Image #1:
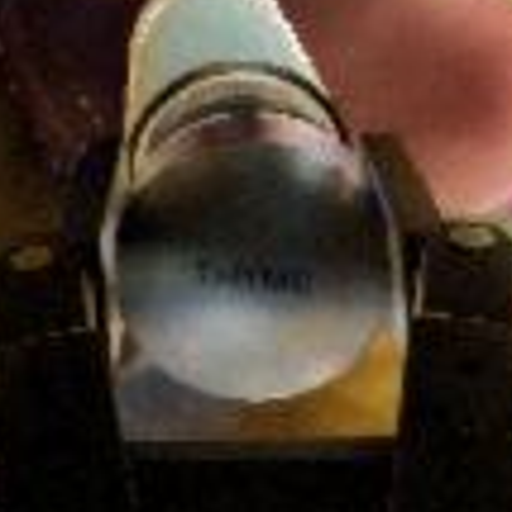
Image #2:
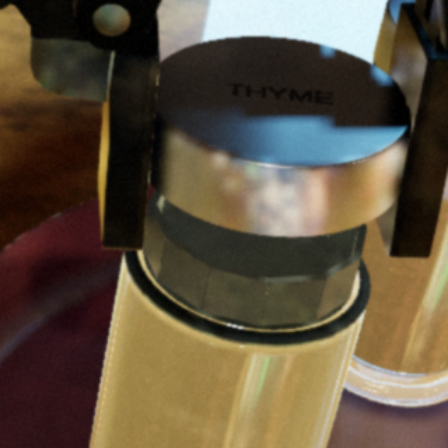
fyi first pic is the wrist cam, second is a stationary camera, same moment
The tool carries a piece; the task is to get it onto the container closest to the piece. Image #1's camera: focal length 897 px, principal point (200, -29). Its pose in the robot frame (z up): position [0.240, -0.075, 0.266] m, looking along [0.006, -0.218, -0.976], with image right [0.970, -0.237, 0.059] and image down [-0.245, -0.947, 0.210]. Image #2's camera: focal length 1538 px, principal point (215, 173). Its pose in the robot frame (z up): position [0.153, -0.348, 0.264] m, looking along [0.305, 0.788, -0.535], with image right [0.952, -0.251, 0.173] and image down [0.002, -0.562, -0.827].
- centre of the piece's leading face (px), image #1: (250, 235)
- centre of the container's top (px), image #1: (244, 194)
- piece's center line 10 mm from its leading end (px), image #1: (252, 267)
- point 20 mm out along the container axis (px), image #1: (258, 253)
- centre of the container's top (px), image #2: (258, 214)
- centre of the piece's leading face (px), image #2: (271, 162)
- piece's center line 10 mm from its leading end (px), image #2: (277, 109)
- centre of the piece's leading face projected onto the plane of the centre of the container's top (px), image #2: (258, 220)
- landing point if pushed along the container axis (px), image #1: (243, 203)
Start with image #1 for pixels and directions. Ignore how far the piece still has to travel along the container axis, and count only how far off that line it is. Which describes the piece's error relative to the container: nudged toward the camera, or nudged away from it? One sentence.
It's nudged away from the camera.
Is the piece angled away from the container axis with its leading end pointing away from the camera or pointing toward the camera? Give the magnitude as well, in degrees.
2° away
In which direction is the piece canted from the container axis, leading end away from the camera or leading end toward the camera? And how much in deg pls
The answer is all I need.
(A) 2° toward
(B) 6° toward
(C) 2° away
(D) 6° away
C
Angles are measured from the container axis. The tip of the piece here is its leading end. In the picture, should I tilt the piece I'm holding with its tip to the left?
Yes
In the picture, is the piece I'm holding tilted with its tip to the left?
No
